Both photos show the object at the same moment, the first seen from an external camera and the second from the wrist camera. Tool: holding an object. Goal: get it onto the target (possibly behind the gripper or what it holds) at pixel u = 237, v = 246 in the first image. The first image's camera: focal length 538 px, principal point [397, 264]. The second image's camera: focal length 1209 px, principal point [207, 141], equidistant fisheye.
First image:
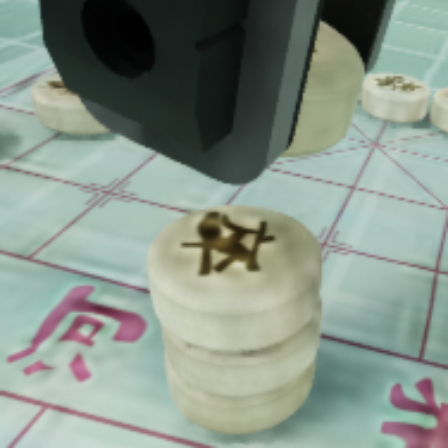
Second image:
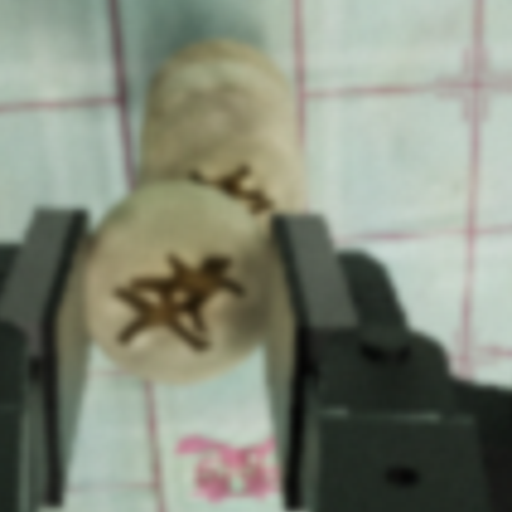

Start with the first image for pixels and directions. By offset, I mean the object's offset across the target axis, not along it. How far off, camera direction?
4.9 mm too far from the camera.

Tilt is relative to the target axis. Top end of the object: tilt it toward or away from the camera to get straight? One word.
away

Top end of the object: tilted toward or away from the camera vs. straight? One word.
toward

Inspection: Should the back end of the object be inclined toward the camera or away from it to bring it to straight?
The back end should be inclined 6° away from the camera.

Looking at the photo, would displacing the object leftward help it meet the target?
Yes

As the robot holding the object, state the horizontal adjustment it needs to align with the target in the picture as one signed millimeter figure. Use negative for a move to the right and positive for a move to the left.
+3.1 mm

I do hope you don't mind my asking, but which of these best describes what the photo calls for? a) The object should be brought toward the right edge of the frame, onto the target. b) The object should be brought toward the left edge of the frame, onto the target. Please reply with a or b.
b

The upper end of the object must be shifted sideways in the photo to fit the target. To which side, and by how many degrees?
Left, 9°

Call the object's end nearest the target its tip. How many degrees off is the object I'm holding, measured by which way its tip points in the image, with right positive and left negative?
-9°

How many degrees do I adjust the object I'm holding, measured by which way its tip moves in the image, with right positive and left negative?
9°
